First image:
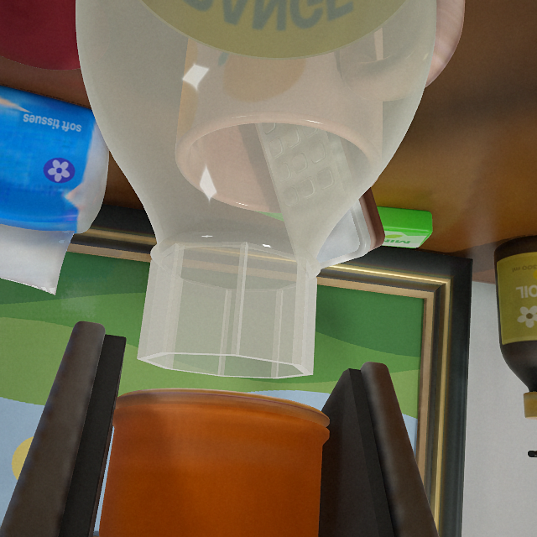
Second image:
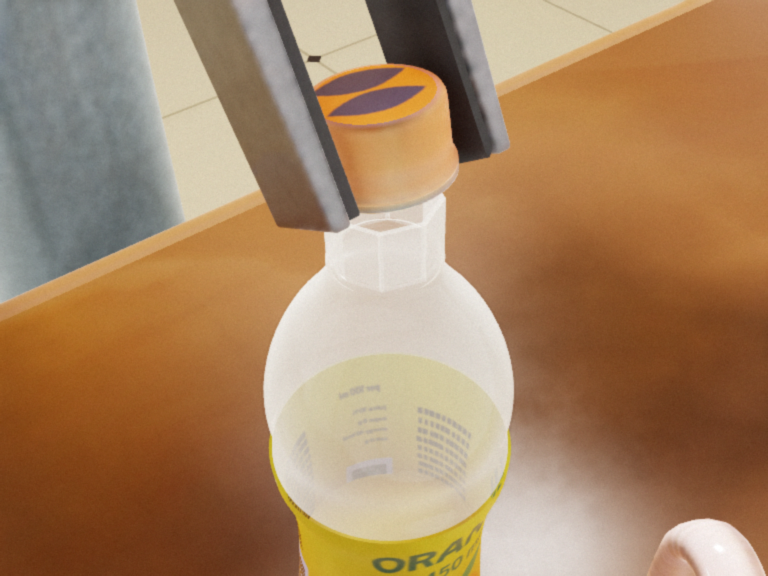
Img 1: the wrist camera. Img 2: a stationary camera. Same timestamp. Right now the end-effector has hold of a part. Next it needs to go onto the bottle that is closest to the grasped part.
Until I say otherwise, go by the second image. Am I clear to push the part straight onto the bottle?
No. Swing the part's tail end 4.5 degrees right and 3.9 degrees towards the camera, pivoting on its leading end. Then guide it straight on.
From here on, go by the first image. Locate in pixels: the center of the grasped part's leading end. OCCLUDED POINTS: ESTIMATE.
(222, 410)
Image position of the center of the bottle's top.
(226, 367)
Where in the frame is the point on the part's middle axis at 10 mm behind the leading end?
(215, 477)
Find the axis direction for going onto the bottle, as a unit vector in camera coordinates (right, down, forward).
[0.07, -0.95, 0.31]
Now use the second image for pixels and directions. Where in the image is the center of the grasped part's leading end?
(383, 173)
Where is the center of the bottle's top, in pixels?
(383, 196)
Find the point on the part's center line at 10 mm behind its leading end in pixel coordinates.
(378, 134)
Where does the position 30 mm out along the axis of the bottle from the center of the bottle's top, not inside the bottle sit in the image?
(378, 80)
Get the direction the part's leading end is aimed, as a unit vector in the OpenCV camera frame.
[0.11, 0.79, 0.61]
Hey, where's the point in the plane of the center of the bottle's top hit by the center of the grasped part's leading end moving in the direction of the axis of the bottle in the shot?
(384, 197)
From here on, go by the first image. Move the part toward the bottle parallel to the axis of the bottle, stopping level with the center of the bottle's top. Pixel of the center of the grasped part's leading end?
(226, 368)
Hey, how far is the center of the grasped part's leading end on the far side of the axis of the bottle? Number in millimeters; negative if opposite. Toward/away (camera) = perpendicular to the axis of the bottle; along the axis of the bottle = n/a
0.5
